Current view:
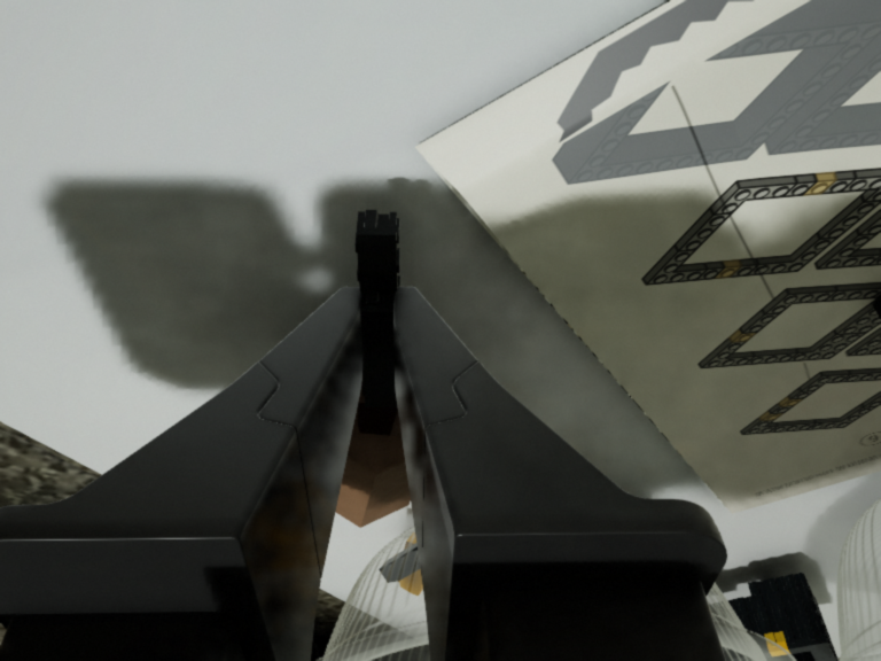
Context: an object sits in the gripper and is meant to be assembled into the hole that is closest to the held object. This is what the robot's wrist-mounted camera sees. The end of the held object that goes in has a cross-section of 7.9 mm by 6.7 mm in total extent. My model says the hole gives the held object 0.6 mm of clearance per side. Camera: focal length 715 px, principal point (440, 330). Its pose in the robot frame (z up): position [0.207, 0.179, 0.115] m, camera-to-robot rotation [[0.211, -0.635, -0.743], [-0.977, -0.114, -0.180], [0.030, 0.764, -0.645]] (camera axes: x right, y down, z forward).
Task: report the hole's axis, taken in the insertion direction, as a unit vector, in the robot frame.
[-1.00, 0.00, 0.00]
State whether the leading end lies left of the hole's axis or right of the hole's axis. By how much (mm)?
0 mm
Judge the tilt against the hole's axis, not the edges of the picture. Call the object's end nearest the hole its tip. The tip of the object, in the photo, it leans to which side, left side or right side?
right
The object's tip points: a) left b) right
b
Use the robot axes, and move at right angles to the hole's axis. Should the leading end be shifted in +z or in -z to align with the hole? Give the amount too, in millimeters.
2 mm +z
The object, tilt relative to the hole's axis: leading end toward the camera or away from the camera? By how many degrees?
3° toward
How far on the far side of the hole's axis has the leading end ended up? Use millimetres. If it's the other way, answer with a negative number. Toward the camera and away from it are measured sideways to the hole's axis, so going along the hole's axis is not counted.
+2
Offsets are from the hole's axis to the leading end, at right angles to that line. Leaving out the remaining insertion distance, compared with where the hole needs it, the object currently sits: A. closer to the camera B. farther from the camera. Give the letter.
B
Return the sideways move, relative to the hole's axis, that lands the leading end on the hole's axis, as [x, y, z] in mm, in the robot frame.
[0.0, -0.2, 1.7]
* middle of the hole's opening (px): (378, 419)
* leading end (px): (382, 395)
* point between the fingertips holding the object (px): (383, 300)
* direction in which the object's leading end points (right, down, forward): [-0.03, 0.70, 0.71]
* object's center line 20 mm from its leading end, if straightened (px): (397, 337)
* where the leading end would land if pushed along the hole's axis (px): (377, 412)
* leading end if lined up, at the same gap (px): (382, 402)
